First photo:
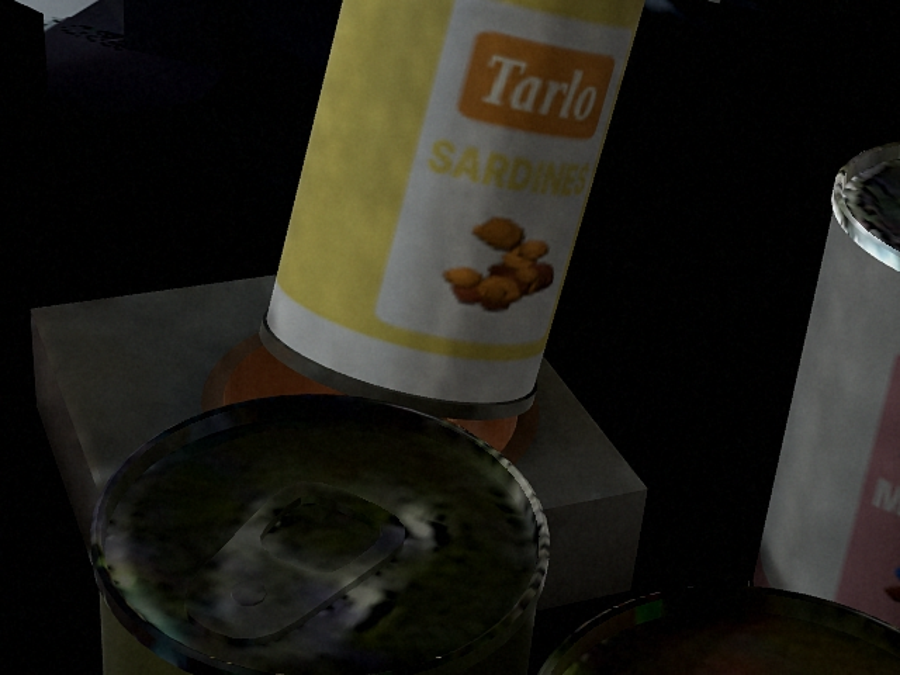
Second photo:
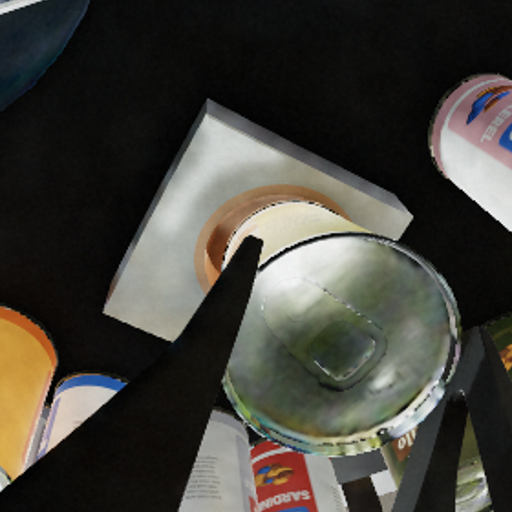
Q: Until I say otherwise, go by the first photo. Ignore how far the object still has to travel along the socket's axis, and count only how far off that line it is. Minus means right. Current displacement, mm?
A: -5 mm
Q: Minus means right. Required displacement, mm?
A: 5 mm
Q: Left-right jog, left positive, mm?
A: 5 mm
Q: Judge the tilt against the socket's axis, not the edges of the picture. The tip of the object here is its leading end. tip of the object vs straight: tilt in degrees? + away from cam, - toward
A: -16°
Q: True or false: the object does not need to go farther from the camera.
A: False
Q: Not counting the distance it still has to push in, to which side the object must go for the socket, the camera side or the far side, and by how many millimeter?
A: To the far side, 2 mm.
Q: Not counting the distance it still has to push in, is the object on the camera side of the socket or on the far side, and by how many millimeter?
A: On the camera side, 2 mm.
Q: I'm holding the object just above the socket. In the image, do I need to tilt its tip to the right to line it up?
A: Yes
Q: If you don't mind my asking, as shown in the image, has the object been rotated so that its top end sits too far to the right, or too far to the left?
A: Its top end sits 11° too far to the right.
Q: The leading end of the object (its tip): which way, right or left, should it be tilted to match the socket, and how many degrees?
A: Right, 11°
